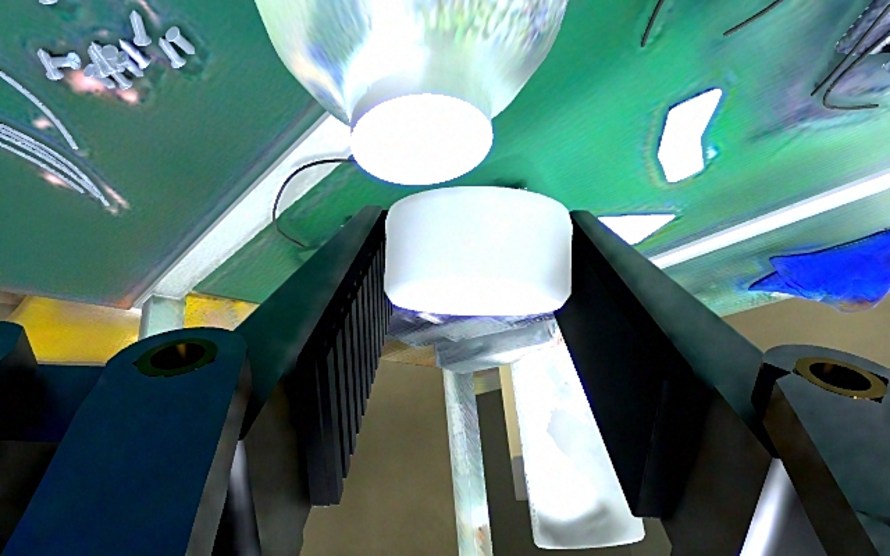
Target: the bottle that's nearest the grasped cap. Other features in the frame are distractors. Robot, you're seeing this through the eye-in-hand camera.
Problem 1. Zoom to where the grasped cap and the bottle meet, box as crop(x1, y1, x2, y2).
crop(220, 20, 620, 420)
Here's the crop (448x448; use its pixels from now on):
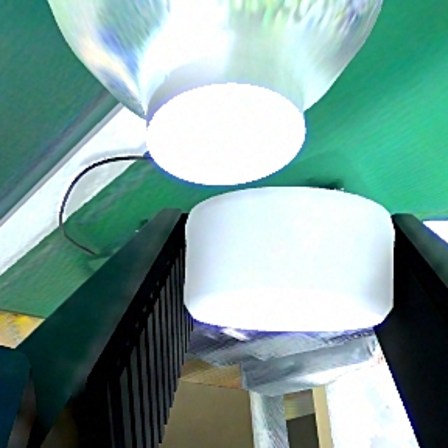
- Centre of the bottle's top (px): [226, 140]
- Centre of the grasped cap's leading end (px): [288, 223]
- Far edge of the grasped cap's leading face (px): [289, 250]
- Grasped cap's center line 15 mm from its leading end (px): [286, 308]
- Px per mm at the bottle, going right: 5.3
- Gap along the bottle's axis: 0.0194 m
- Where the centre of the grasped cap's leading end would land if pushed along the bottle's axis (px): [277, 134]

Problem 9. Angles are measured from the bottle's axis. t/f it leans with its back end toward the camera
false

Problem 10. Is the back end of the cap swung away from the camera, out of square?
Yes

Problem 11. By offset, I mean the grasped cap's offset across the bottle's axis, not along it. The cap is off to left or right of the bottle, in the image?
Right

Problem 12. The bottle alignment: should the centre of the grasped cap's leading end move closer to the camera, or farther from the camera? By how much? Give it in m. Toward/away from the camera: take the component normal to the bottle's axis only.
Farther, 0.0001 m

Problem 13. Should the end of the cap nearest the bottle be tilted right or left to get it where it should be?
left

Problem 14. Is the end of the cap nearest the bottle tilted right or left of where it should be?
right
